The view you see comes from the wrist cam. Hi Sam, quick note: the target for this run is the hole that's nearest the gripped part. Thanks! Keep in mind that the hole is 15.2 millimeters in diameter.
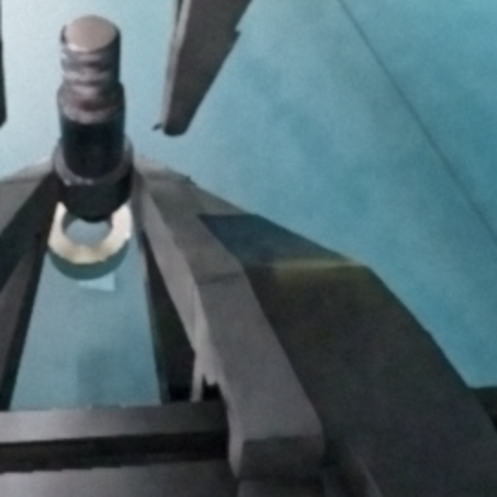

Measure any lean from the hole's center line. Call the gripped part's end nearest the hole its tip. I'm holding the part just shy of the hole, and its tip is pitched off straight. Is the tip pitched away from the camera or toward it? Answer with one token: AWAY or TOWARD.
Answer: AWAY
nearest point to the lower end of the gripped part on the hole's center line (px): (87, 206)
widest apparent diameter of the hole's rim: 54 px
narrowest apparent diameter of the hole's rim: 47 px
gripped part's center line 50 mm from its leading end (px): (91, 89)
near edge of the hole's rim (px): (88, 246)
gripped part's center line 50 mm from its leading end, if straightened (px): (93, 74)
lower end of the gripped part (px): (94, 206)
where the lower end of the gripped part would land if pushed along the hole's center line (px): (94, 220)
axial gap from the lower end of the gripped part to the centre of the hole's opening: 7 mm
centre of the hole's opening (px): (87, 221)
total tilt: 5°
